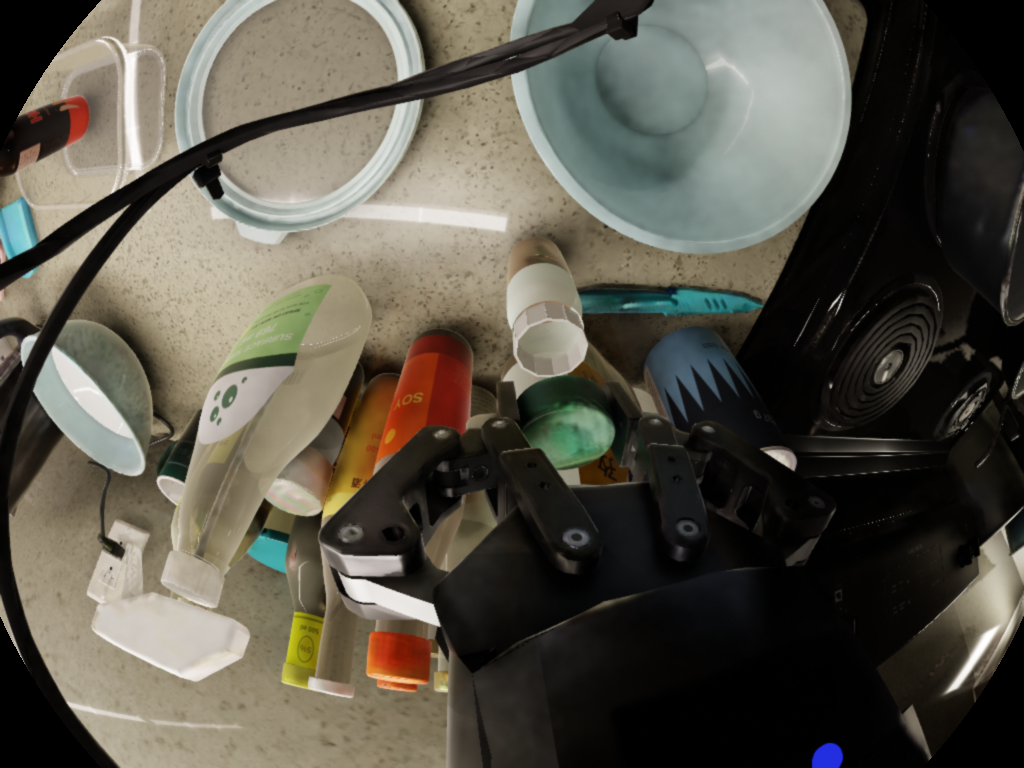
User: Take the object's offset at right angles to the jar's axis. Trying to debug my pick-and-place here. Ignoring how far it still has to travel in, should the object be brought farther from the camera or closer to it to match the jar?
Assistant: Closer
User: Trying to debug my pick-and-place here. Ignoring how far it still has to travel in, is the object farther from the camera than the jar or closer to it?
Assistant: Farther
